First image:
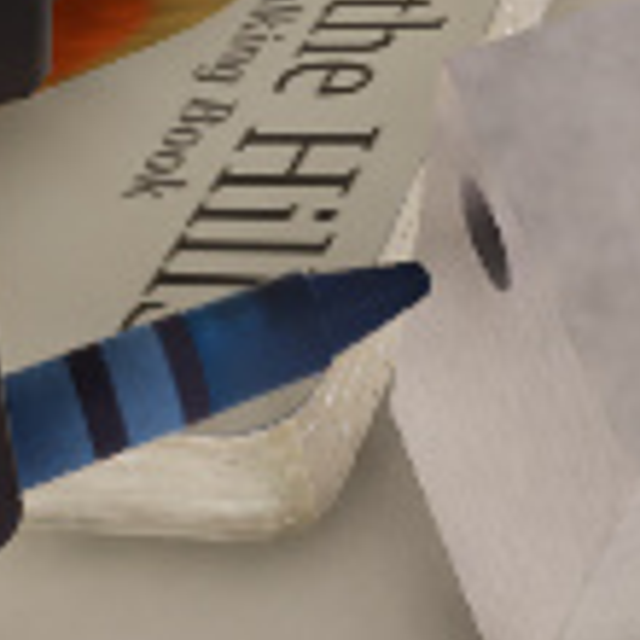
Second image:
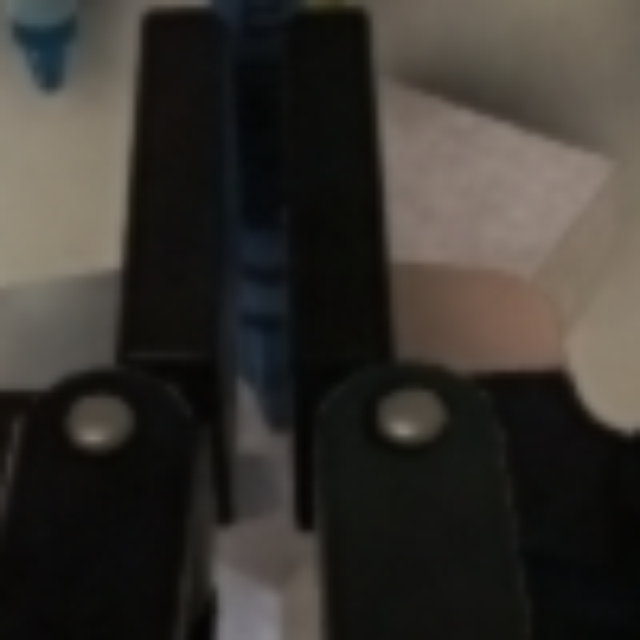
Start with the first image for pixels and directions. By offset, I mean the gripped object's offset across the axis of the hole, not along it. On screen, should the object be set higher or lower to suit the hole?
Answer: higher
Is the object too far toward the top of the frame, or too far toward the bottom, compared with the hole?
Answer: Too far toward the bottom
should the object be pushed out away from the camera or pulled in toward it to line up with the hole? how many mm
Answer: pulled in toward the camera, 5.5 mm
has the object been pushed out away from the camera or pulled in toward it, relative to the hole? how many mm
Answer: pushed out away from the camera, 5.5 mm
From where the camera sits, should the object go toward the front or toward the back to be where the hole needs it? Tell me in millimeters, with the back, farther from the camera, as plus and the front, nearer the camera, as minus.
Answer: -5.5 mm
